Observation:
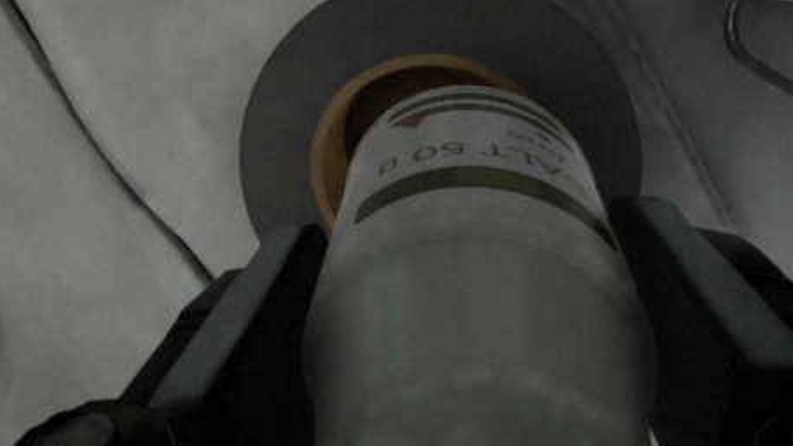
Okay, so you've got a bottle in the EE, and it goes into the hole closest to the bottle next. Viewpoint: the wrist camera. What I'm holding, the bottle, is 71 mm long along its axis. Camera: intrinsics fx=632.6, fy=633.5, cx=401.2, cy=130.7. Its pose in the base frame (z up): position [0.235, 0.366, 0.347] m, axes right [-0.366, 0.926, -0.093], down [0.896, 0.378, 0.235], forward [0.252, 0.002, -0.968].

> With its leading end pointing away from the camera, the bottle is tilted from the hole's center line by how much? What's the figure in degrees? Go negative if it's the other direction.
-3
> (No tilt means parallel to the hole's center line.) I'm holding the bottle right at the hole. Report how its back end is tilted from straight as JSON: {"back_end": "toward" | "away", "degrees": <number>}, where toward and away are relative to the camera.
{"back_end": "away", "degrees": 3}
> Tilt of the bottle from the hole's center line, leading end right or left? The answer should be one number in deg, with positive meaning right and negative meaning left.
-1
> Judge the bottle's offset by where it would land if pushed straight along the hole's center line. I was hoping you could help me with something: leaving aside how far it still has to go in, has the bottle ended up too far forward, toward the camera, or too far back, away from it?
forward
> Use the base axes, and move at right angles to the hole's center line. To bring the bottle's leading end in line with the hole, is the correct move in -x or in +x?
+x
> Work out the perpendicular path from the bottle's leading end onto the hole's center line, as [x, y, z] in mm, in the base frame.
[4.7, -6.0, 0.0]
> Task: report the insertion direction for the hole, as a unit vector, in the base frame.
[0.00, 0.00, -1.00]
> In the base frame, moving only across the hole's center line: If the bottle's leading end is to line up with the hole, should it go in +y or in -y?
-y
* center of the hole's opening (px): (434,175)
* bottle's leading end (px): (469,200)
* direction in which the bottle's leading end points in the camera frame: [0.08, -0.28, 0.96]
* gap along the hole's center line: 21.1 mm
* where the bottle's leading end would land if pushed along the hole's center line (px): (468,167)
